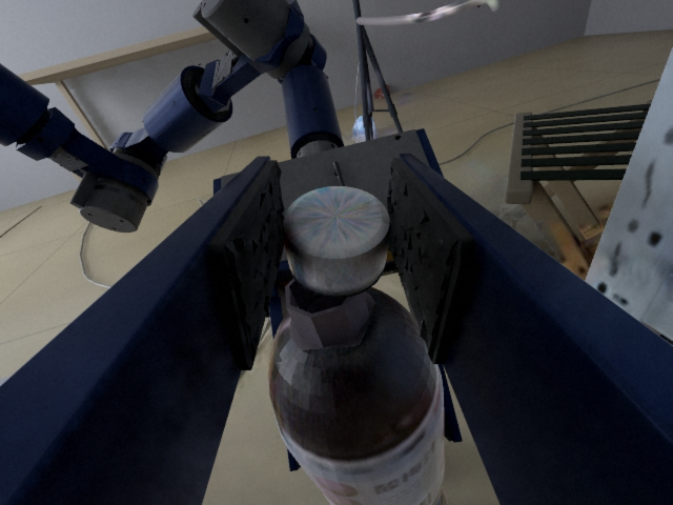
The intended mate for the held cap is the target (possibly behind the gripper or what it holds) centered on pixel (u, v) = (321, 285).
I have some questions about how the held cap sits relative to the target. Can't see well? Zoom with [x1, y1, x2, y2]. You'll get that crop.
[220, 160, 430, 370]
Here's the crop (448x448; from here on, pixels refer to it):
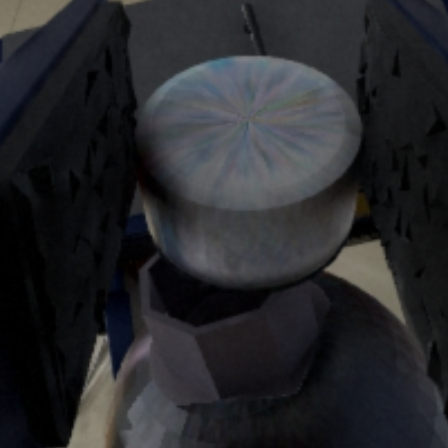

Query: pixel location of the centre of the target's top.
(217, 267)

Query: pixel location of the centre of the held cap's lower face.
(250, 207)

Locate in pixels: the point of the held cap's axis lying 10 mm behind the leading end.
(248, 163)

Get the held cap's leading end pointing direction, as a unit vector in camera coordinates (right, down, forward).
[0.03, 0.66, 0.75]

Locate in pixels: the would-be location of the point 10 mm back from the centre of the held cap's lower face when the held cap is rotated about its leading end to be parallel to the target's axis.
(235, 154)

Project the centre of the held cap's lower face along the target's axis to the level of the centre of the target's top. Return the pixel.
(257, 232)

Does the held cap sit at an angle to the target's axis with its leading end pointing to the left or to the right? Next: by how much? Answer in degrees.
left, 8 degrees

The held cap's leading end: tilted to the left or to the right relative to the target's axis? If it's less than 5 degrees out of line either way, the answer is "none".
left

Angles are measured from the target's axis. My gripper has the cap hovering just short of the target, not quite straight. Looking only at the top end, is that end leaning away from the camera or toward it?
Toward the camera.

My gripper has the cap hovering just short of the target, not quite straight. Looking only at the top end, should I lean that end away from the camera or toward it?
Away from the camera.

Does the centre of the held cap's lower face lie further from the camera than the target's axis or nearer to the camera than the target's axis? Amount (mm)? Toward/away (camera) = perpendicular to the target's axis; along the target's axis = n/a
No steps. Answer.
further, 5 mm

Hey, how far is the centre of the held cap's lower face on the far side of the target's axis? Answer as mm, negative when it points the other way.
5
